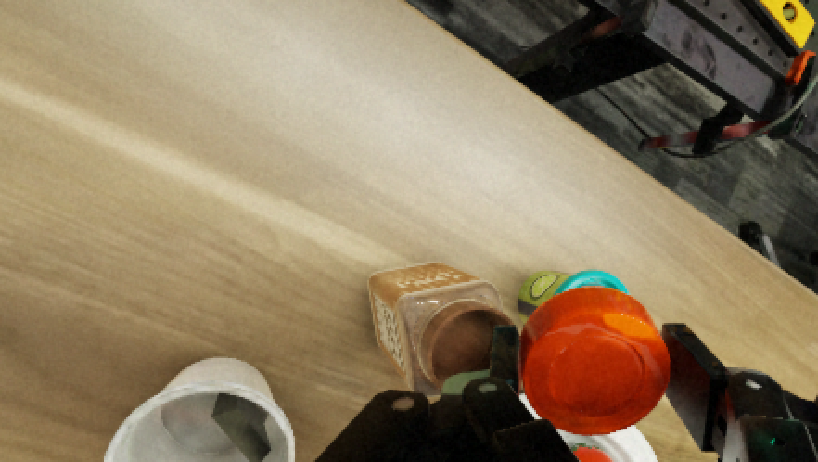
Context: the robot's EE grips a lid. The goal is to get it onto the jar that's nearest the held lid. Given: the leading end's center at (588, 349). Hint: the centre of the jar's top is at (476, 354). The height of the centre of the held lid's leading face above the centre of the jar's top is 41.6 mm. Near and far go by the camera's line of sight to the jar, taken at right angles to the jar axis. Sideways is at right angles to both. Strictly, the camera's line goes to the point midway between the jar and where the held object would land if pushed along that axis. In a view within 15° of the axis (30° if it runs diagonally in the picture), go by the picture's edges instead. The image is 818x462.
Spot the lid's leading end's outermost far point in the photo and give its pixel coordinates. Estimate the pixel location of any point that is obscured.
(637, 385)
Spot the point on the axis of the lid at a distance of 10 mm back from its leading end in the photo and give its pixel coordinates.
(594, 367)
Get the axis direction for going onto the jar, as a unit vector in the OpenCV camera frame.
[-0.41, -0.11, 0.90]
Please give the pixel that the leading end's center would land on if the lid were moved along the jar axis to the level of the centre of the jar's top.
(529, 321)
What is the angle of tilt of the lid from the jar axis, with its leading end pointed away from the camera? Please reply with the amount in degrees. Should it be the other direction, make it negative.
10
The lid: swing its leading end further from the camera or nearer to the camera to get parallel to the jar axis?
Nearer
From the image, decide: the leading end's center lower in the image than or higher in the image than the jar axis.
Higher
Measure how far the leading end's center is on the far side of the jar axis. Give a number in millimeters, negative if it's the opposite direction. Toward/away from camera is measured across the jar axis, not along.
12.3
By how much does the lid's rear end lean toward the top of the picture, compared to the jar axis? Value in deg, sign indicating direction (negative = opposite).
-25
